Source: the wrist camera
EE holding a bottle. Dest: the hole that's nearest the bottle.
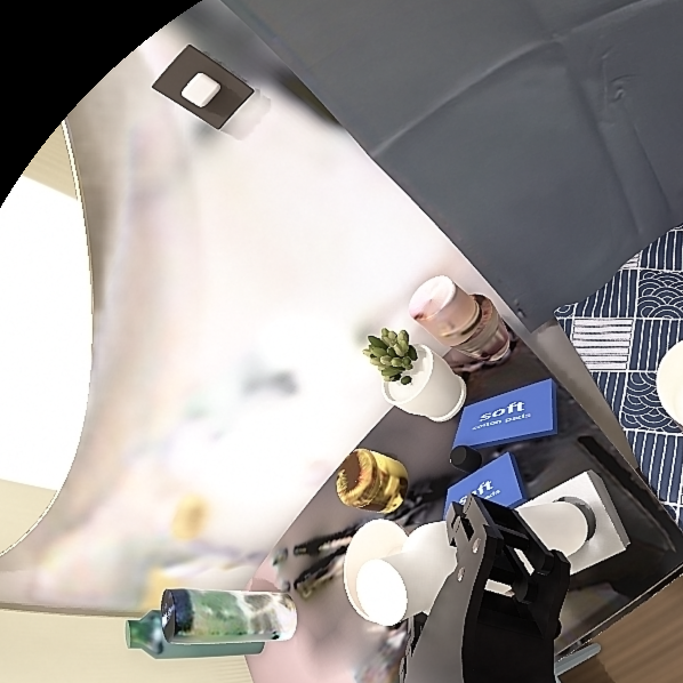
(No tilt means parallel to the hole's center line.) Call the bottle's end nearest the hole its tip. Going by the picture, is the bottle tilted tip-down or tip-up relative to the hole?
tip-down
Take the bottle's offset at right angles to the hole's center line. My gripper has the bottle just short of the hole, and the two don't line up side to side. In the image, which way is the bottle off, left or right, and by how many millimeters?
Left, 4.2 mm
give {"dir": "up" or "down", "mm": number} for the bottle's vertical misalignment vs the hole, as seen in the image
{"dir": "down", "mm": 2.9}
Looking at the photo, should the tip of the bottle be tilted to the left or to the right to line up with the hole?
To the left.
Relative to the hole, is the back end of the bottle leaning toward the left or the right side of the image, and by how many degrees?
Toward the left side, 6 degrees
